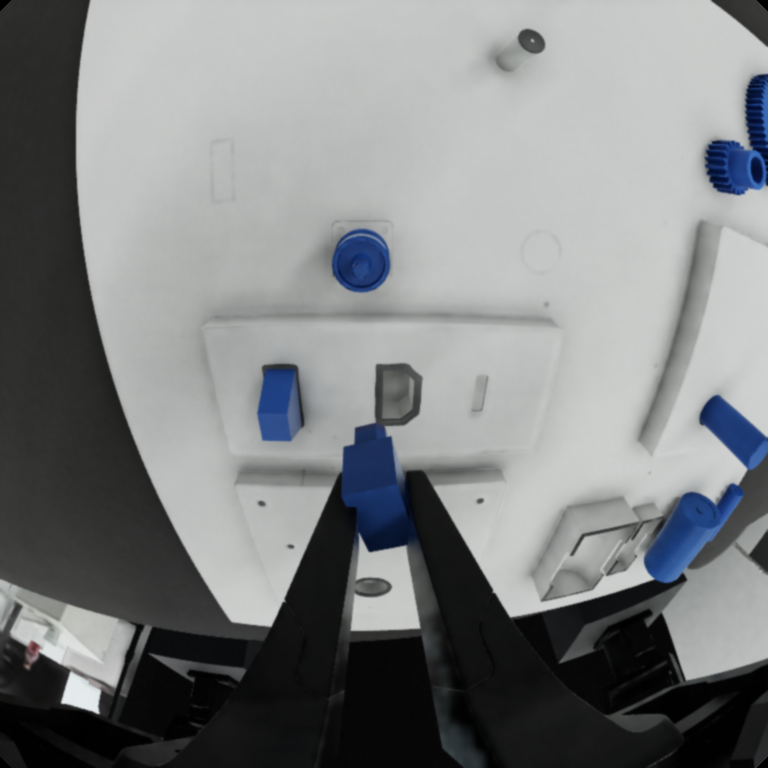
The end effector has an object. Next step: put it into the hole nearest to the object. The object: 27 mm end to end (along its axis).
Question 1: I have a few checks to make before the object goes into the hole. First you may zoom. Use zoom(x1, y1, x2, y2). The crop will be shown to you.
zoom(220, 350, 440, 570)
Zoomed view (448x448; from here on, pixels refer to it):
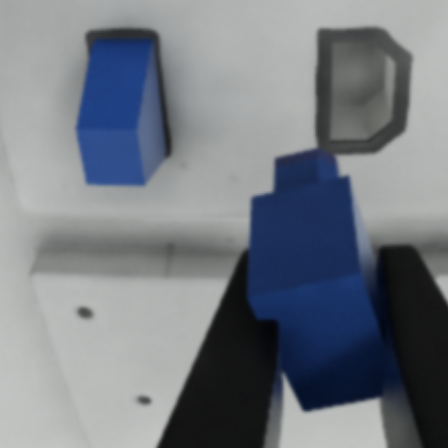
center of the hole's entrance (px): [362, 94]
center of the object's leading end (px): [319, 199]
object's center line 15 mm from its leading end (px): [324, 275]
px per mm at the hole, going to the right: 6.3
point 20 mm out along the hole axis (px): [374, 168]
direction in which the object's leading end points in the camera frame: [-0.06, -0.48, 0.88]
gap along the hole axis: 21.9 mm
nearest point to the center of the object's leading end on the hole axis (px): [375, 177]
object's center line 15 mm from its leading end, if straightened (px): [323, 275]
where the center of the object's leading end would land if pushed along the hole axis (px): [315, 114]

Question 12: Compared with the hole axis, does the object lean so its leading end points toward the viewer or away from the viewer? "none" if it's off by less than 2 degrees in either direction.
none

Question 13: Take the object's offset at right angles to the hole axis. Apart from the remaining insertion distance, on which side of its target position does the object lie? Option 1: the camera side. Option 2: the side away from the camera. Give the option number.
2

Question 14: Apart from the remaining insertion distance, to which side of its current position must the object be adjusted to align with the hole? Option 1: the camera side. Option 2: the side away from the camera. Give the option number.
1

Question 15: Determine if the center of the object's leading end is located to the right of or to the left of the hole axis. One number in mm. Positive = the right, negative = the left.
-7.8

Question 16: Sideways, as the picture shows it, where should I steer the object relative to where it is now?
Further right
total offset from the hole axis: 8.3 mm
